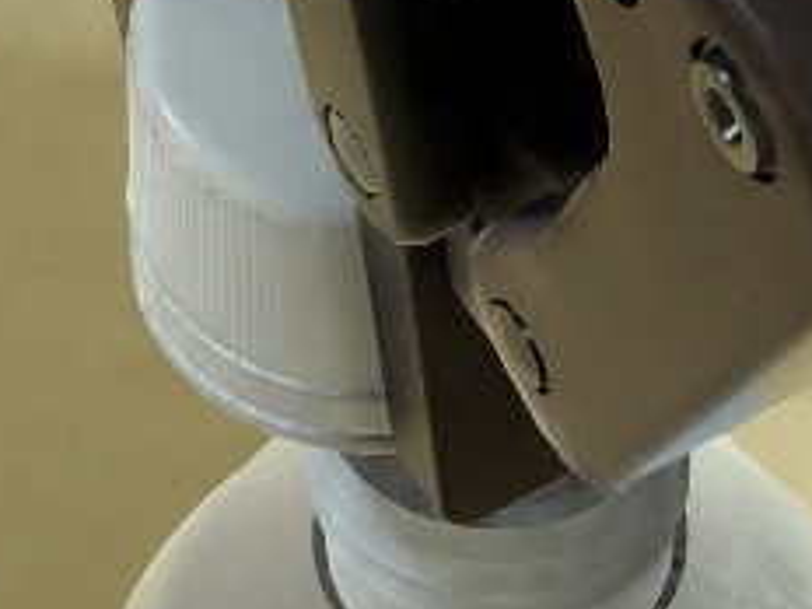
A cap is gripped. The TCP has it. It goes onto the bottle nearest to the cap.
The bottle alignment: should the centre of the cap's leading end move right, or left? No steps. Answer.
right

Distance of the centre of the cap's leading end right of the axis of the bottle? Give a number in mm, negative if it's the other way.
-7
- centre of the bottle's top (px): (499, 372)
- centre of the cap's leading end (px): (384, 244)
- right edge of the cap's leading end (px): (635, 238)
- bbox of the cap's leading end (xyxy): [133, 45, 634, 456]
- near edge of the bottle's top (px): (505, 532)
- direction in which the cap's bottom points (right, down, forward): [-0.06, 0.55, 0.83]
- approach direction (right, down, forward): [-0.05, 0.56, 0.83]
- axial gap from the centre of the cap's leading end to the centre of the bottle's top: 15 mm
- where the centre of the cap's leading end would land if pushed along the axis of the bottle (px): (390, 373)
